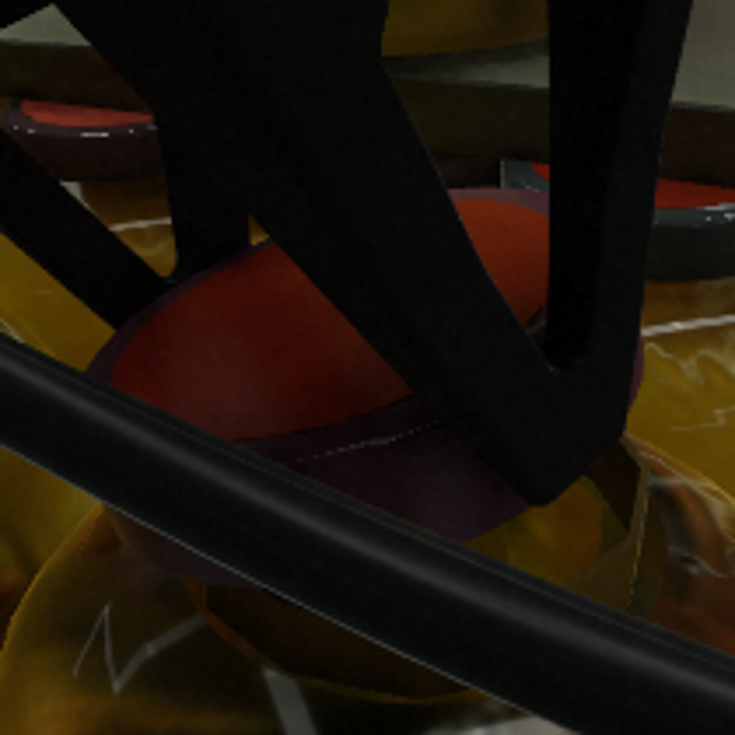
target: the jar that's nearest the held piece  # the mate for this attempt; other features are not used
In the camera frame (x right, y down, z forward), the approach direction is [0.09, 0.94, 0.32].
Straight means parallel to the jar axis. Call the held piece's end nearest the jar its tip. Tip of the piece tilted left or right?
Right
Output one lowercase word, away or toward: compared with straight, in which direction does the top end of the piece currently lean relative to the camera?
away
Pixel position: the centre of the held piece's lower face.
(368,406)
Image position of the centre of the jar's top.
(418,473)
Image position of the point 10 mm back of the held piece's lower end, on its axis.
(345,339)
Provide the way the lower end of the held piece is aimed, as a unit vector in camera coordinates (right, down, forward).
[0.34, 0.91, 0.23]
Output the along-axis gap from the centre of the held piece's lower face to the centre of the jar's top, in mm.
11.0
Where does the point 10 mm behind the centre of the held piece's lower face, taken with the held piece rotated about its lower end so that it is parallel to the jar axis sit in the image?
(367,337)
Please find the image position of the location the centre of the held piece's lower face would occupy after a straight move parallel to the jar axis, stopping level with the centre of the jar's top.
(369,476)
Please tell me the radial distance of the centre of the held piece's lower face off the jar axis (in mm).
6.6
